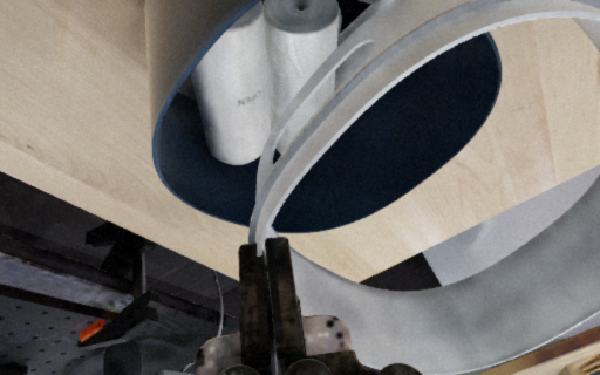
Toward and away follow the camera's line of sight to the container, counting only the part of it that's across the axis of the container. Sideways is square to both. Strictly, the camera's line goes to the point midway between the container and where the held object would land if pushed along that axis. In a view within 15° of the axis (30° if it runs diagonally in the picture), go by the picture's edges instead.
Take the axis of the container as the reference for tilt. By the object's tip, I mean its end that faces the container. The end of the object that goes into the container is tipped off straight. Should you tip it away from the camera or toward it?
toward

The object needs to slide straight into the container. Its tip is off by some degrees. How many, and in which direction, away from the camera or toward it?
17.0 degrees, away from the camera.

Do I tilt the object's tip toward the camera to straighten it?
Yes.

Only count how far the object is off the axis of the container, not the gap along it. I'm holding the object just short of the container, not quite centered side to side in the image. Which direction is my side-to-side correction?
Leftward.
